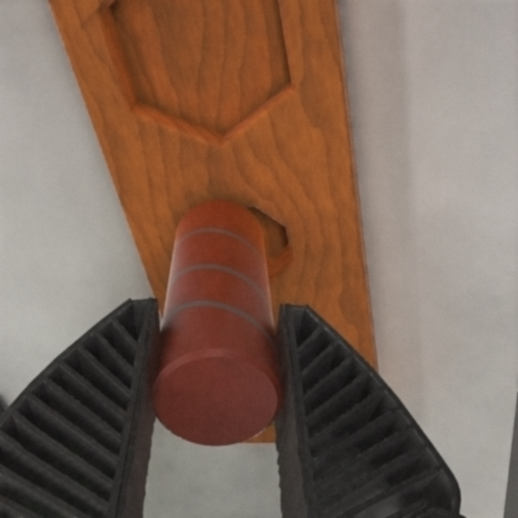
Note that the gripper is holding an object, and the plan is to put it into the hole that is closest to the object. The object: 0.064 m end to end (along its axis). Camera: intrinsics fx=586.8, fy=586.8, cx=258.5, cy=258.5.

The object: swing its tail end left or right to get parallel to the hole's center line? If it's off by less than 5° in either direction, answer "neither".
Left

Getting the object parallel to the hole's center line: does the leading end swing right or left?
Right

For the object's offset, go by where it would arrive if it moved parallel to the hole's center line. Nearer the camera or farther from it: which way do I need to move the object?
Farther from it.

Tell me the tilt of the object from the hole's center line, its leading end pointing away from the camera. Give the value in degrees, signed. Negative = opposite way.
7.6

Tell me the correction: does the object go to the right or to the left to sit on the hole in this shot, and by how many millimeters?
To the right, 7.6 millimeters

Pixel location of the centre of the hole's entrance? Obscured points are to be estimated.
(244, 248)

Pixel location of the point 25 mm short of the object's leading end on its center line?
(218, 287)

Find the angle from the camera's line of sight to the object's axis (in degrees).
28.1

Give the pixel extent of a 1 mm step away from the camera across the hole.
2.9

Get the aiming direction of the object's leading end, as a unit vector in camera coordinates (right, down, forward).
[-0.05, -0.50, 0.86]

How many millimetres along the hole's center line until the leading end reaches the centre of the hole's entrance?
4.4 mm

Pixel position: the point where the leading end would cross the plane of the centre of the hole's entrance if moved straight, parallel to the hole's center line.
(222, 229)
